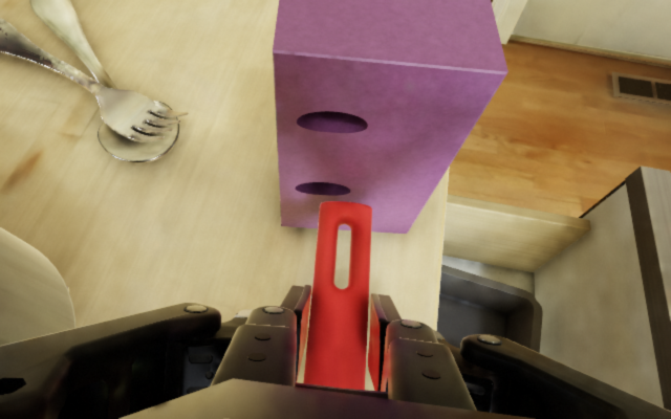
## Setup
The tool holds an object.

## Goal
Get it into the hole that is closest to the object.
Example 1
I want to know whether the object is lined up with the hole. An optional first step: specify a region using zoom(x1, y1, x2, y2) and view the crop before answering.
zoom(160, 100, 470, 410)
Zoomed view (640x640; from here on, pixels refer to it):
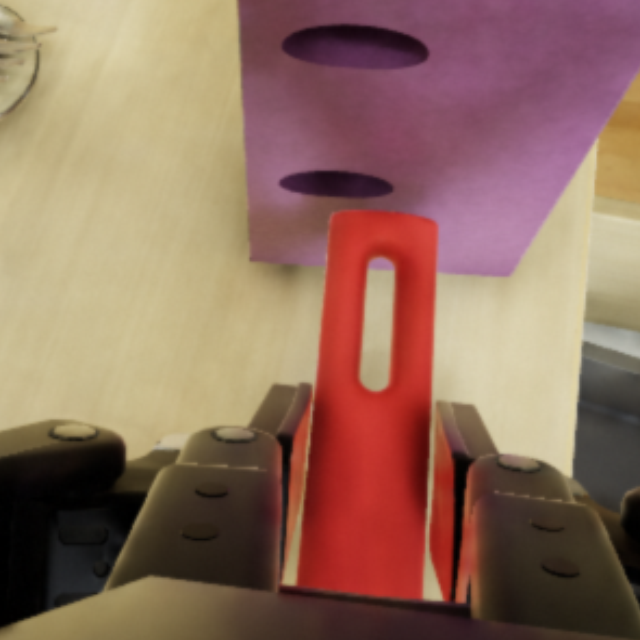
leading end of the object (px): (385, 214)
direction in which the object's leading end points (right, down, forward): [0.08, -0.90, 0.43]
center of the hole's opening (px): (336, 184)
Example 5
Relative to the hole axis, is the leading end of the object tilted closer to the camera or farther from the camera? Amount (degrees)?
closer, 2°
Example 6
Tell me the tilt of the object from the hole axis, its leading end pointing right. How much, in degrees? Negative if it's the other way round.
4
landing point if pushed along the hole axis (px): (385, 185)
